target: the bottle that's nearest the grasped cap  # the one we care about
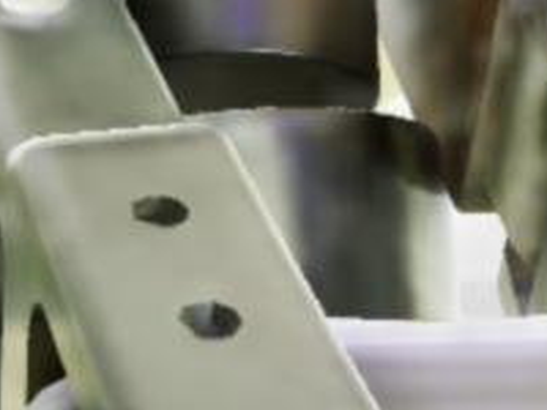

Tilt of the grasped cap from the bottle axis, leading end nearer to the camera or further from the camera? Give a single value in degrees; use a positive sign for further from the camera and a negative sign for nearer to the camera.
-7
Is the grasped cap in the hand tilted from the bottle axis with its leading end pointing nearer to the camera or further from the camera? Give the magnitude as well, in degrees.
Nearer, 7 degrees
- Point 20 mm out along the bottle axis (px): (229,351)
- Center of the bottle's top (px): (224,109)
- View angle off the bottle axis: 69 degrees
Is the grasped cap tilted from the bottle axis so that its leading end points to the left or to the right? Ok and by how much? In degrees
Left, 2 degrees
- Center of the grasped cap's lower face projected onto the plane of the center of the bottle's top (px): (249,108)
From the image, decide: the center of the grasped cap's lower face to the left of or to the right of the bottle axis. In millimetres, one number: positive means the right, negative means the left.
2.0
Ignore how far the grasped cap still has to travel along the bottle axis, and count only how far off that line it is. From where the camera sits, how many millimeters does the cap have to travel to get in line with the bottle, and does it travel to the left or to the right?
2.0 mm, to the left
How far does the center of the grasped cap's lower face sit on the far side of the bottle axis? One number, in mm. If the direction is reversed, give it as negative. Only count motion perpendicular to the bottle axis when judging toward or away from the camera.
0.0
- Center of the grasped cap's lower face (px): (250,149)
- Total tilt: 7 degrees
